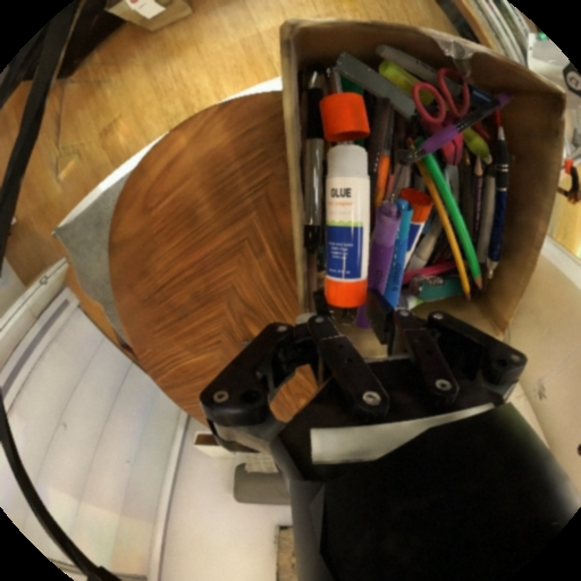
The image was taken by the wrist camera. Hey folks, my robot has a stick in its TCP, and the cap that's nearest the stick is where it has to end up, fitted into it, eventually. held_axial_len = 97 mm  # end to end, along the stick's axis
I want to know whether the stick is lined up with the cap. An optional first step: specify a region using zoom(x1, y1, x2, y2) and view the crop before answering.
zoom(250, 60, 450, 260)
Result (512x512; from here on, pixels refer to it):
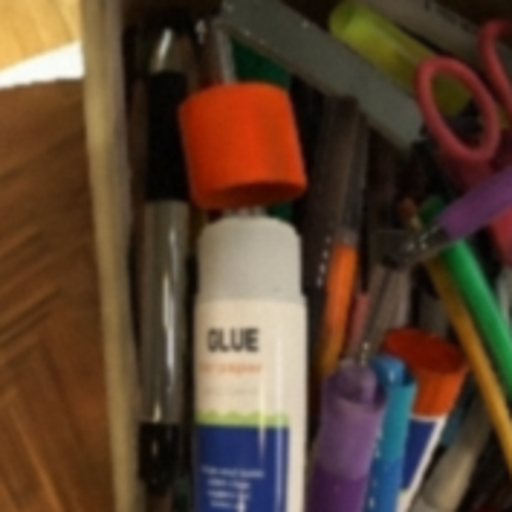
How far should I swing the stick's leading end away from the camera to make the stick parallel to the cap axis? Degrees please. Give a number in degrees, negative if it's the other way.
-5
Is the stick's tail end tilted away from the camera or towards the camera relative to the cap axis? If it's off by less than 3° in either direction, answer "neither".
Towards
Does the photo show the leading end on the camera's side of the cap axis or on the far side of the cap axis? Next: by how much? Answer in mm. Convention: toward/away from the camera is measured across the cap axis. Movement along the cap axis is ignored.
Hard to tell from this view: probably between 6.0 mm to the camera's side and 7.0 mm to the far side. A closer look or another angle would help.
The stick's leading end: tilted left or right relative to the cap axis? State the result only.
Right
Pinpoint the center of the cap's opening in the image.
(250, 196)
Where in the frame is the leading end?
(248, 227)
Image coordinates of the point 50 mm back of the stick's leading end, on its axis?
(253, 432)
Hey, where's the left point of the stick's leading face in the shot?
(201, 229)
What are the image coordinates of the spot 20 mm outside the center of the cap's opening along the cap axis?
(263, 274)
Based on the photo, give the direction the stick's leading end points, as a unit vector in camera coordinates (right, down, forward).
[-0.03, -0.96, -0.27]
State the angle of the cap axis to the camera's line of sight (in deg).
76°
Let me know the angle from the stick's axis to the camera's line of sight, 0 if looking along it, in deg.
74°
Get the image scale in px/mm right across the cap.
4.2
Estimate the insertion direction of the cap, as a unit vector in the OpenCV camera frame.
[-0.16, -0.93, -0.32]
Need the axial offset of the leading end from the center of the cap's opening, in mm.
7.9 mm
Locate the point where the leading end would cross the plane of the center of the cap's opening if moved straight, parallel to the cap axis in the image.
(242, 197)
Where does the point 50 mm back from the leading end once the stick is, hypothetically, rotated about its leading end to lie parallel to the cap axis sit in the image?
(276, 430)
